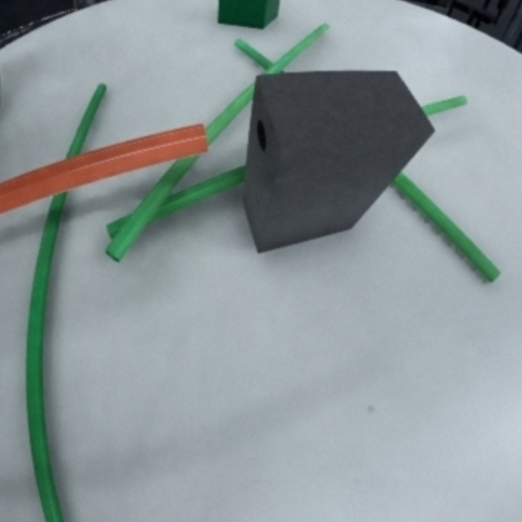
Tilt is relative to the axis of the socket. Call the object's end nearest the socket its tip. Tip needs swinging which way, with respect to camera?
Toward the camera.

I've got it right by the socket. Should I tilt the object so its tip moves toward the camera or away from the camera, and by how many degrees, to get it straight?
Tip toward the camera, 4.8°

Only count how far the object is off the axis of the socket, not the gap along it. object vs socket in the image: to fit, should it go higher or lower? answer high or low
low

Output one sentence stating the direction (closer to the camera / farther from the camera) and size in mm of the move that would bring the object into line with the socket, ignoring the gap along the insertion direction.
Move it 3 mm closer to the camera.

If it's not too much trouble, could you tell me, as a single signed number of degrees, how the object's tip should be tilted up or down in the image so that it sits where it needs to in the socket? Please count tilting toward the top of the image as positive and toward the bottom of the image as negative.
-2.0°

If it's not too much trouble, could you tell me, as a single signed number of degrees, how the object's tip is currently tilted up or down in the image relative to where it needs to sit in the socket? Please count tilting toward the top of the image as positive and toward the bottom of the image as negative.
+2.0°

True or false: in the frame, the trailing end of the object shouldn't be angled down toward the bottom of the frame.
True
